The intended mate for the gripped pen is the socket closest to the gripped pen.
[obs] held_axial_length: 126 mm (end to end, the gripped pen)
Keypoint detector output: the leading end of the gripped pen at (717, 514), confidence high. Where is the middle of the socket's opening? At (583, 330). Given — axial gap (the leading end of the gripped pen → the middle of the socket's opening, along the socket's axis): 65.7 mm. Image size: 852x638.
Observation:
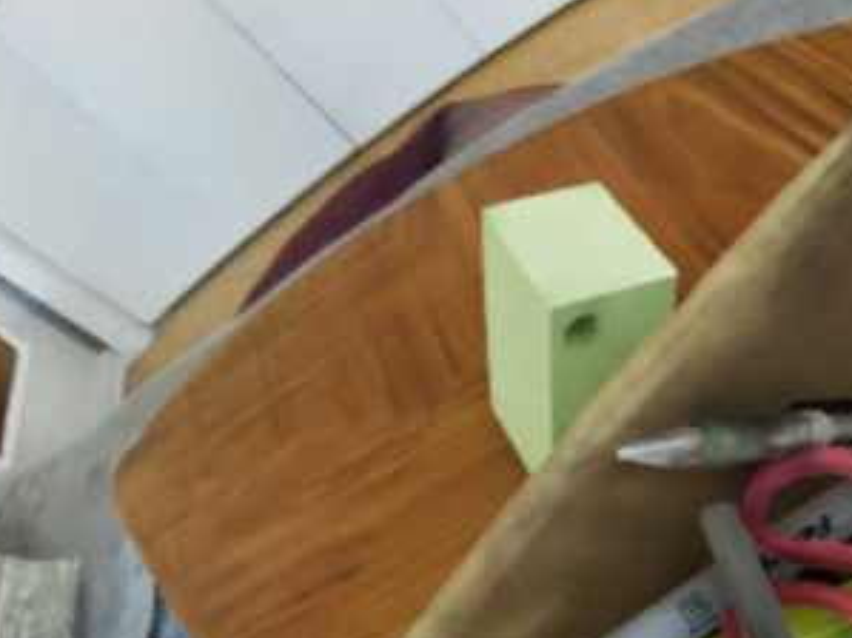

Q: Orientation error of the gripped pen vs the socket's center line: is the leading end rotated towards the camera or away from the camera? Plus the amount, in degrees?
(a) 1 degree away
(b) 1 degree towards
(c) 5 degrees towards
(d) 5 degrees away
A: d

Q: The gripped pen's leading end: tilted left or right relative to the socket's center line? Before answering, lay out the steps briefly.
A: Leading end at (717, 514)
20 mm back along its center line: (751, 594)
If it were straight, that would be at (772, 586)
The difference has a component of 21.5 px left
At about 5.26 px/mm, that's 21.5 / 5.26 = 4.1 mm
Its rear end leans asin(4.1 / 20) = 12° that way, so its leading end points right
=> Right

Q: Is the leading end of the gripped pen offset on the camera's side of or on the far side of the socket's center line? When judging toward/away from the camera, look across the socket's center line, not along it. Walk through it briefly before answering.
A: Leading end at (717, 514), socket at (583, 330)
Gap along the axis ≈ 65.7 mm
Pushed straight in, it lands at (578, 323)
Its miss has a component of 9.3 px towards the camera
Scale that way ≈ 2.88 px/mm
Offset = 9.3 / 2.88 = 3.2 mm
=> Camera's side

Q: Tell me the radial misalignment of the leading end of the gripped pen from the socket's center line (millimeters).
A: 3.2

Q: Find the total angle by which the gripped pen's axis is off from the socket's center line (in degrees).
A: 13
